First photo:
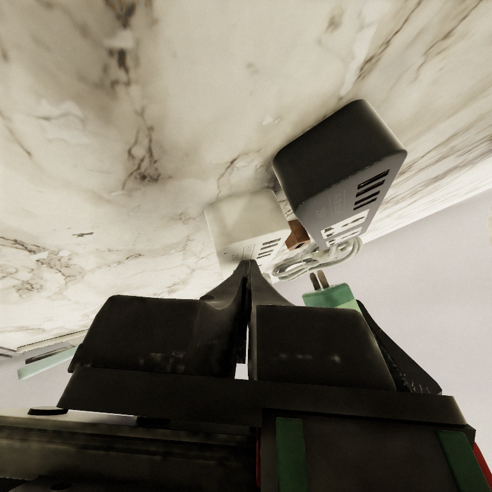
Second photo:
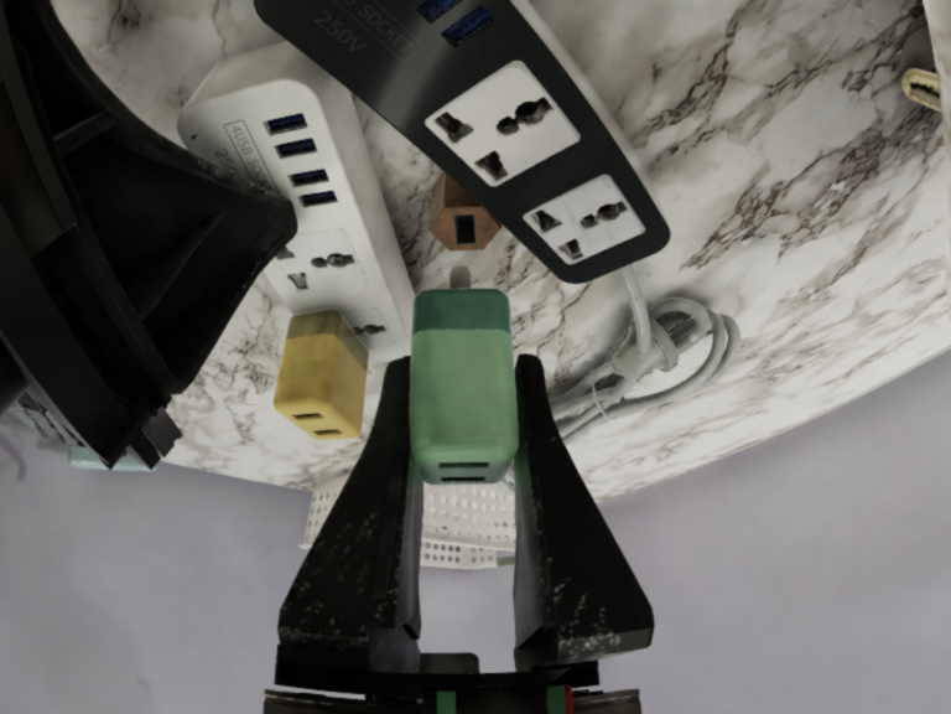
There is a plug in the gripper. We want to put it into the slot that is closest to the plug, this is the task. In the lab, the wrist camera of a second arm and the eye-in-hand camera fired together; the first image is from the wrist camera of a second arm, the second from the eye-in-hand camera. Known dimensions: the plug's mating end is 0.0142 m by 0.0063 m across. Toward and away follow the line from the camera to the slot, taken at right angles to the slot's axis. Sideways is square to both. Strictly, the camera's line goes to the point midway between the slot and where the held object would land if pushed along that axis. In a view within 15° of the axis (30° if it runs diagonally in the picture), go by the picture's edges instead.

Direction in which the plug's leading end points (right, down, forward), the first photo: [-0.32, -0.92, 0.24]
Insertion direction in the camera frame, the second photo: [-0.01, -0.87, 0.49]
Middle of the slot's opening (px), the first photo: (299, 245)
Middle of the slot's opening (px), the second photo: (465, 229)
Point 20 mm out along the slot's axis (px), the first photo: (307, 264)

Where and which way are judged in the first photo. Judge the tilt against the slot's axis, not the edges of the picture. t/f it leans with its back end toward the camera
false

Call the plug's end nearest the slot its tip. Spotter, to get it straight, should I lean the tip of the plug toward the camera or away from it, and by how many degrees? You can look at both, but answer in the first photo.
Away from the camera, 4°
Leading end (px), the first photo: (314, 271)
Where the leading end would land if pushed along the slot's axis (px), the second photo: (460, 214)
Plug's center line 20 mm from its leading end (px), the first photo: (323, 292)
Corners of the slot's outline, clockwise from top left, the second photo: (454, 216), (473, 215), (475, 243), (457, 243)
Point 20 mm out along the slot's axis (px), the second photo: (465, 271)
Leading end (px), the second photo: (459, 278)
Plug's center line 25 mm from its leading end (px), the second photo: (461, 348)
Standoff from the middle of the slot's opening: 30 mm
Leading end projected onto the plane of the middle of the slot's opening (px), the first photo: (301, 242)

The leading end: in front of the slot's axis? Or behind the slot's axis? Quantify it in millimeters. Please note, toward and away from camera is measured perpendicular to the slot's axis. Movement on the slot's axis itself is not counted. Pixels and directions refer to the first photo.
8 mm in front

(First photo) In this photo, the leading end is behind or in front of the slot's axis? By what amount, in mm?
8 mm in front

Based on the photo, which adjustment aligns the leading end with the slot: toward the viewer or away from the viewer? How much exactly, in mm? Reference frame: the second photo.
8 mm away
